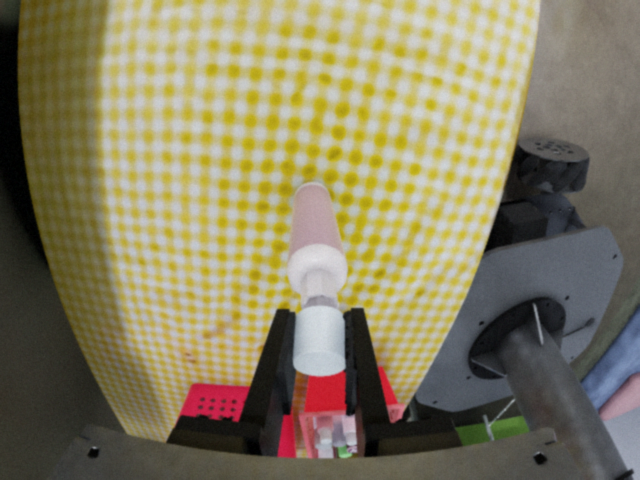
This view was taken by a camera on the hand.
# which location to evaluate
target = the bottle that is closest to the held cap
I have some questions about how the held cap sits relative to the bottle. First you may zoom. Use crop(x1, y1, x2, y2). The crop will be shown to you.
crop(260, 260, 380, 380)
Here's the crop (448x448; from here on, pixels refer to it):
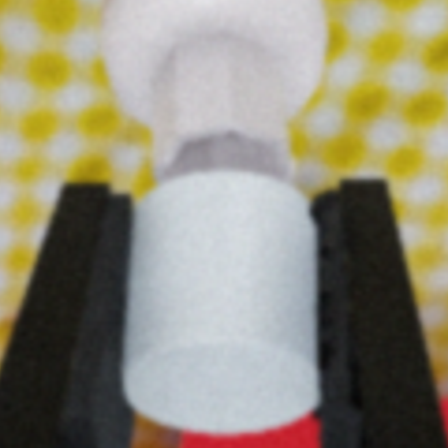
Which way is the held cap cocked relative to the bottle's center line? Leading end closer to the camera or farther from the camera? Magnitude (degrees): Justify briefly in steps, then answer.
If it were straight, the held cap would be seen about 45° from end-on
It's seen about 55° from end-on
Its tail end leans 55 - 45 = 10° farther from the camera, so its leading end points closer to the camera
Answer: Closer, 10°
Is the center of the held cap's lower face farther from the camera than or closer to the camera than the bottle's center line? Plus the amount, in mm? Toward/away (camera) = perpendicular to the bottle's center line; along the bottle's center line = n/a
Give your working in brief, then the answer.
Leading end at (225, 225), bottle at (224, 176)
Gap along the axis ≈ 10.2 mm
Pushed straight on, it lands at (222, 176)
Its miss has a component of 0.9 px closer to the camera
Scale that way ≈ 5.15 px/mm
Offset = 0.9 / 5.15 = 0.2 mm
Answer: Closer, 0.2 mm
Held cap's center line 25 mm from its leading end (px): (223, 386)
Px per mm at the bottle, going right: 7.0
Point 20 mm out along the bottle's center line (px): (231, 278)
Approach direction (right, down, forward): [-0.04, -0.51, 0.86]
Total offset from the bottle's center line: 0.4 mm
